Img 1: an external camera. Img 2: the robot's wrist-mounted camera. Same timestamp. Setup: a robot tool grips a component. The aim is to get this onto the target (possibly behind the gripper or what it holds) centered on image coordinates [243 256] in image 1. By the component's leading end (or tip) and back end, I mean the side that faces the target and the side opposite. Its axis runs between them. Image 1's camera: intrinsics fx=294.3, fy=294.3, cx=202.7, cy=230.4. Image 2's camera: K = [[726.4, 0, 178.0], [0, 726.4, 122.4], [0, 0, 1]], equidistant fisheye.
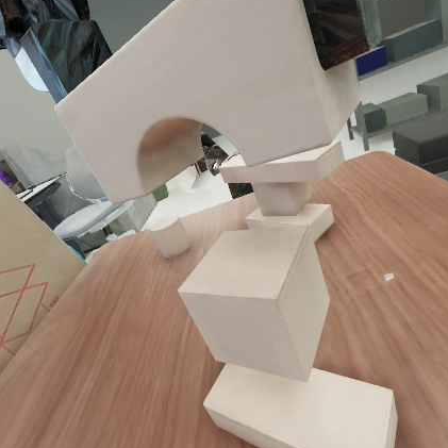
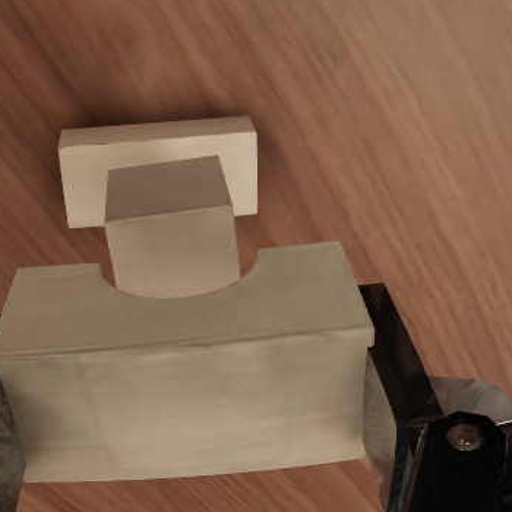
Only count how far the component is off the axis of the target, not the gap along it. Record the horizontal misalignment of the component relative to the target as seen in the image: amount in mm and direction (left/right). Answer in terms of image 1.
3.4 mm right

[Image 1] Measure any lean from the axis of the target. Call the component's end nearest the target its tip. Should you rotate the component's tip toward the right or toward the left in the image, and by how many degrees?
Toward the left, 2°

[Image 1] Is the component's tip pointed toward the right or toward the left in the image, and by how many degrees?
Toward the right, 2°

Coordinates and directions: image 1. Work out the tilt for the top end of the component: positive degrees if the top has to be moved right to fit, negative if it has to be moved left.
+2°

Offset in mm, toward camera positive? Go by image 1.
-3.9 mm

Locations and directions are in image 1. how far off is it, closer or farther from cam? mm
farther, 3.9 mm

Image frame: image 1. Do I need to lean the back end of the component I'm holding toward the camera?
Yes.

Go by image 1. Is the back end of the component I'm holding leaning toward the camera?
No.
